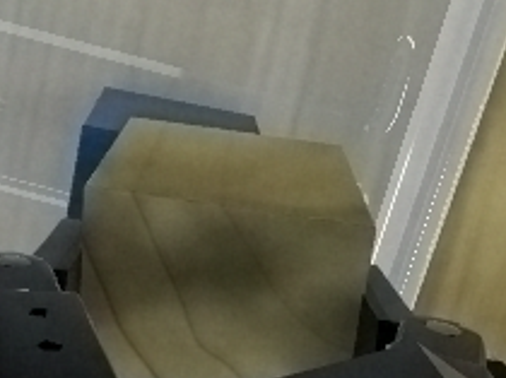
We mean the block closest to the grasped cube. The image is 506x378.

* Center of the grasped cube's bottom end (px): (221, 233)
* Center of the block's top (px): (157, 230)
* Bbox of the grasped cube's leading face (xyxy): [109, 115, 343, 346]
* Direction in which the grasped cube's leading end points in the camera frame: [0.10, -0.18, 0.98]
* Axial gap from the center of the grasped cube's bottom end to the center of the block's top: 26.3 mm
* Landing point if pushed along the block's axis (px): (219, 195)
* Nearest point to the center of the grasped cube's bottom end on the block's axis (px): (151, 272)

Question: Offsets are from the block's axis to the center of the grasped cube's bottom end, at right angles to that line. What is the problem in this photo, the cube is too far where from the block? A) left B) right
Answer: B

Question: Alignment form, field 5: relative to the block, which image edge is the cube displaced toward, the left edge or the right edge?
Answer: Right edge

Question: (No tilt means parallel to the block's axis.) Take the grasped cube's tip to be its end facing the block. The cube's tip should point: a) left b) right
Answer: a

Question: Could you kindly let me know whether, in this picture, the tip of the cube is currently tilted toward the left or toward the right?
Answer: The tip is tilted toward the right.

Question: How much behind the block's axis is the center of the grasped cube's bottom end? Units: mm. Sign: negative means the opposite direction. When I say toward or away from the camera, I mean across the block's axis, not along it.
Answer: -11.1

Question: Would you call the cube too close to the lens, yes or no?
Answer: Yes
